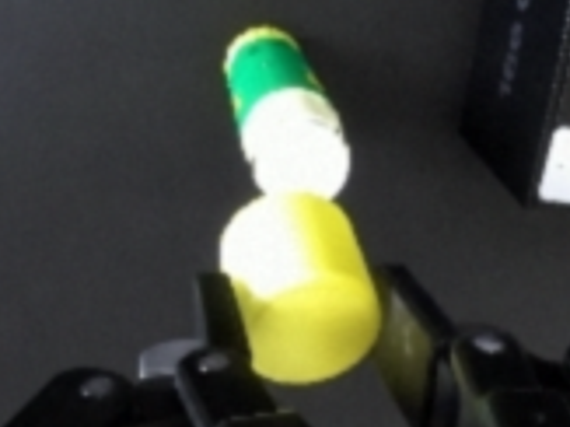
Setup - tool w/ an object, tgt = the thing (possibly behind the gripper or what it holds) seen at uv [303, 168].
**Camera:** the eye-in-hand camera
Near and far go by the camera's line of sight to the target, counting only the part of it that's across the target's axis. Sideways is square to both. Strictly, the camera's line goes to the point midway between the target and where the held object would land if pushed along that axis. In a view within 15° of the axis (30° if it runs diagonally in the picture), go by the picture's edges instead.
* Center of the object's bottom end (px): [287, 247]
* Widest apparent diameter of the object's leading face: 134 px
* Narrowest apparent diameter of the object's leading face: 105 px
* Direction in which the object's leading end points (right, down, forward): [-0.03, -0.59, 0.81]
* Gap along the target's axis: 35.5 mm
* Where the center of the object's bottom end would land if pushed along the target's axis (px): [271, 186]
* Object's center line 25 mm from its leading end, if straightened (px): [301, 304]
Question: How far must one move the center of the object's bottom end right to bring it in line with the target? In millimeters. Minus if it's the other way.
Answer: 9.8
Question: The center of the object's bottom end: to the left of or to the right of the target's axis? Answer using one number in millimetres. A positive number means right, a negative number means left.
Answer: -9.8
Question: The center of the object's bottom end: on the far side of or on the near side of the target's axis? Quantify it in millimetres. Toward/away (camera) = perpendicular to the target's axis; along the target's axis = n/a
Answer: Far side, 2.3 mm
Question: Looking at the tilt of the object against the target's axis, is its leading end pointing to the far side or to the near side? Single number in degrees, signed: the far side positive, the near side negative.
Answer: -10
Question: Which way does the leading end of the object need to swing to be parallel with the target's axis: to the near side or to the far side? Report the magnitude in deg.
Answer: Far side, 10°
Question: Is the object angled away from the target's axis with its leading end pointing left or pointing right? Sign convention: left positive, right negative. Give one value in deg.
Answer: 0
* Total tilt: 10°
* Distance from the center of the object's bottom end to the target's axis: 10.0 mm
